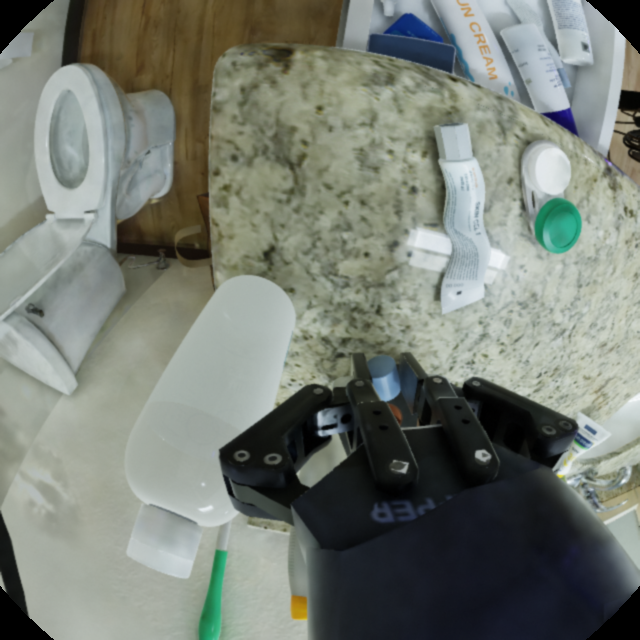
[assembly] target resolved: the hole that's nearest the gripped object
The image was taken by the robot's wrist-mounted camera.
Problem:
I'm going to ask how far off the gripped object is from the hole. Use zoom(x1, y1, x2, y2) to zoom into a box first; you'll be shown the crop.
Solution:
zoom(330, 350, 440, 460)
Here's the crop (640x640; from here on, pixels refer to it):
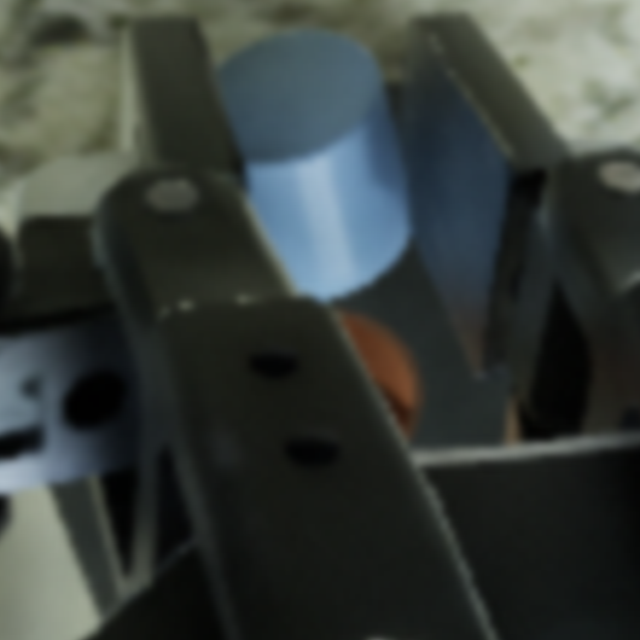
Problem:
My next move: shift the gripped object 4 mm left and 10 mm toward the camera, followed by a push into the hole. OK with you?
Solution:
Not yet. Tilt the gripped object's back end 7° toward the camera, pivoting on its leading end. Then make that move, and guide it straight in.
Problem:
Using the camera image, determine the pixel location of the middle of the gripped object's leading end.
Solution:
[318, 229]
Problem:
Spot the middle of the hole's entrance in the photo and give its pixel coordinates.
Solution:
[314, 401]
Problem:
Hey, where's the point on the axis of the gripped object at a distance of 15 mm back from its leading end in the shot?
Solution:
[292, 127]
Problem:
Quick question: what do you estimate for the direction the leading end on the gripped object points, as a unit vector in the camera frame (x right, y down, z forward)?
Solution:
[0.32, 0.83, 0.46]
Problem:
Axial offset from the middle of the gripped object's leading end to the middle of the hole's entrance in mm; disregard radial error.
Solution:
17 mm
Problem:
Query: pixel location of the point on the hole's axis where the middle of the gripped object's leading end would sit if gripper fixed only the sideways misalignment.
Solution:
[294, 315]
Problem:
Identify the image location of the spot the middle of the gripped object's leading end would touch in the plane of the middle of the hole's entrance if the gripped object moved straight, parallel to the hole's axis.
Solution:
[337, 318]
